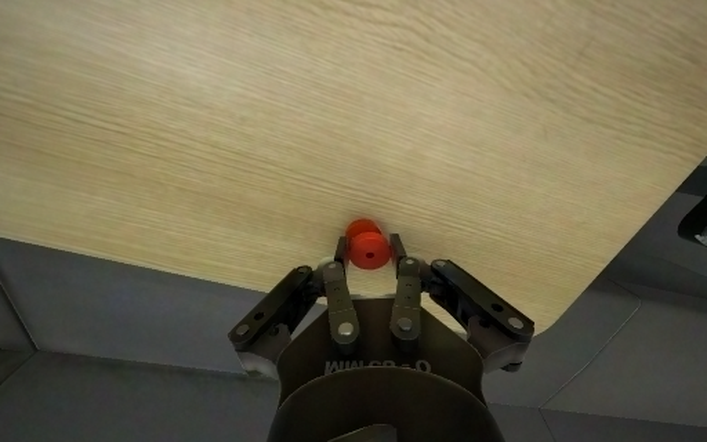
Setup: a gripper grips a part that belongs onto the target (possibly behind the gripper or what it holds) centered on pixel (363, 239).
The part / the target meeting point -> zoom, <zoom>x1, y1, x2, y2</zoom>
<zoom>280, 170, 420, 310</zoom>
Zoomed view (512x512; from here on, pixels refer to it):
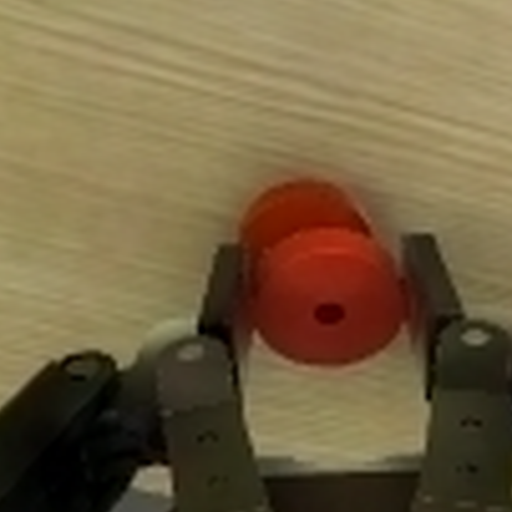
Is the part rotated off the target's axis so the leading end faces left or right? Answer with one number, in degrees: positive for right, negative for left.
+4
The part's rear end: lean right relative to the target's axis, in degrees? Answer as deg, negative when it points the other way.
-4
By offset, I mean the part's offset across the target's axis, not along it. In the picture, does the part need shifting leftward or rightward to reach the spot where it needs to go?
It needs shifting leftward.
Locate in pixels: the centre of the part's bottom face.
(326,286)
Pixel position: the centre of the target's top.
(306,256)
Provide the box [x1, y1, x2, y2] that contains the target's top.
[237, 193, 375, 315]
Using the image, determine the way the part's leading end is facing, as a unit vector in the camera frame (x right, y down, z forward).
[0.00, -0.54, 0.84]
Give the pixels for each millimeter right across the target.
3.8
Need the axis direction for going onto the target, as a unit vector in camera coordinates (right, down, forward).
[-0.04, -0.40, 0.92]
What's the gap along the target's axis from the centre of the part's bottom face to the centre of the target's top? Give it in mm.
Unclear at this size: about 5 to 27 mm. A closer look would settle it.
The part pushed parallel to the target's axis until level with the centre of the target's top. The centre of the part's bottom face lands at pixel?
(320,255)
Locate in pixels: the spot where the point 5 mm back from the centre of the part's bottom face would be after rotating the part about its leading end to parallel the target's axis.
(328,297)
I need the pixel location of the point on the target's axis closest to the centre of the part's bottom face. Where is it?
(312,287)
